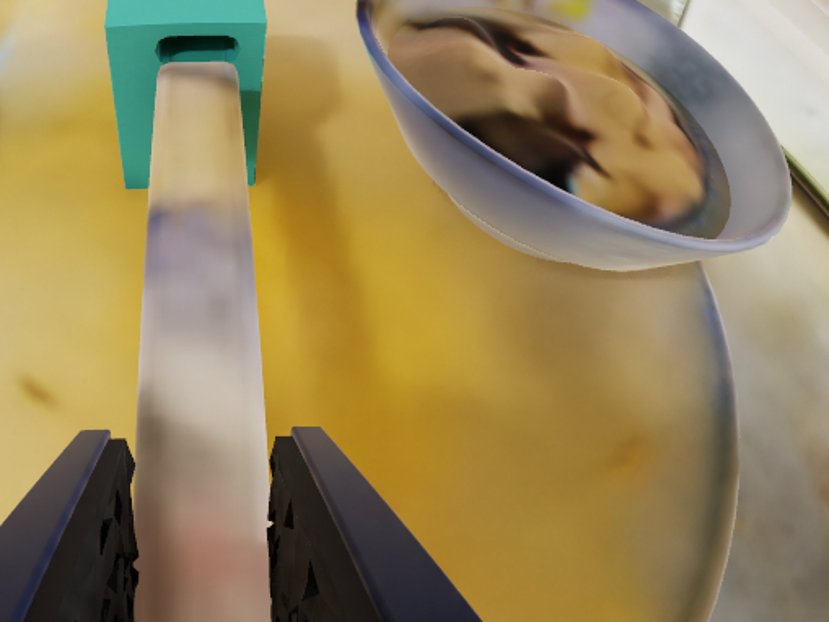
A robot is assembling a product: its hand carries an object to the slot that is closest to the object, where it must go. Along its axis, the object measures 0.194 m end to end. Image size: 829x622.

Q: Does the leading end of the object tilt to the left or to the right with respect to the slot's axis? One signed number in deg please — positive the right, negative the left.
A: +0.5
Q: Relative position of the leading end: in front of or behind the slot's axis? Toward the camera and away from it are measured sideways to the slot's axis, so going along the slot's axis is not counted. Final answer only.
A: in front
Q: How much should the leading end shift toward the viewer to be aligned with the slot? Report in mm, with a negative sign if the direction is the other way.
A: -2.8
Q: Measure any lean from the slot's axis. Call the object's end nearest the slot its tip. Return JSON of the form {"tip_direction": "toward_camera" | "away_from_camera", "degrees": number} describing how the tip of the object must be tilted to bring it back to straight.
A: {"tip_direction": "toward_camera", "degrees": 8.3}
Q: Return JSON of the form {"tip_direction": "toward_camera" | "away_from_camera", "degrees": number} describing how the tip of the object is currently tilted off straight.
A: {"tip_direction": "away_from_camera", "degrees": 8.3}
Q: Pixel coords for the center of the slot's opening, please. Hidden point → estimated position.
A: (197, 49)
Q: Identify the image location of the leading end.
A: (197, 74)
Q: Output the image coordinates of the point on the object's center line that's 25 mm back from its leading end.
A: (198, 127)
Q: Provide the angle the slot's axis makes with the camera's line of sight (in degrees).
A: 34.3°
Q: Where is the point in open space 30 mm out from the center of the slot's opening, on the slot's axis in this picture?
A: (199, 122)
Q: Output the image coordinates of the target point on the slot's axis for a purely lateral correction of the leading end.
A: (198, 83)
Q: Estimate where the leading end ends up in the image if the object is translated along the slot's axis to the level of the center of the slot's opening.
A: (196, 41)
